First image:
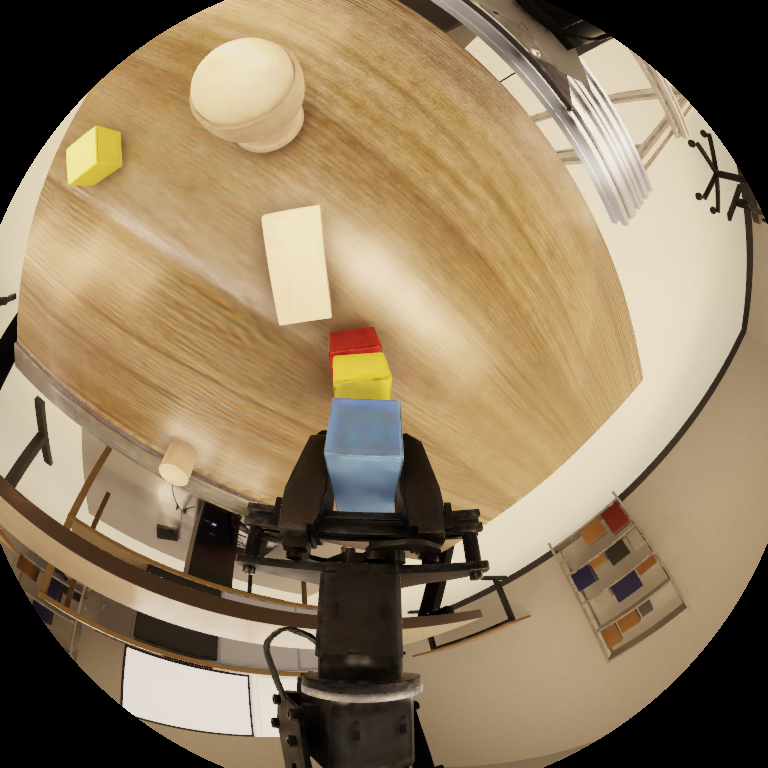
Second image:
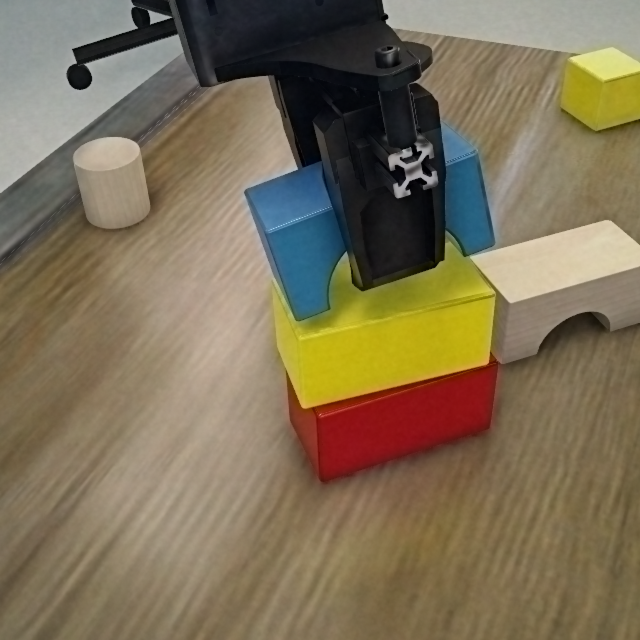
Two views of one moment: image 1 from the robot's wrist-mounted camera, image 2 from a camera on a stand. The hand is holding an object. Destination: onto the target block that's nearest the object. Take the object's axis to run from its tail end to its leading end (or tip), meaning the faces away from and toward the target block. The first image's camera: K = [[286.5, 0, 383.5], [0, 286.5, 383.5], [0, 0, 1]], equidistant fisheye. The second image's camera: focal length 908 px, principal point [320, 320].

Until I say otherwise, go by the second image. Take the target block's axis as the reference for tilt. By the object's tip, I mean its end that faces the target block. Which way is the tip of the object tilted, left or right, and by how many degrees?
Right, 14 degrees

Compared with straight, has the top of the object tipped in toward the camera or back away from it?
It has tipped 5 degrees back away from the camera.

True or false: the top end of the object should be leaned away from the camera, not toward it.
False

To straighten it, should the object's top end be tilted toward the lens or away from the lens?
Toward the lens, 5 degrees.
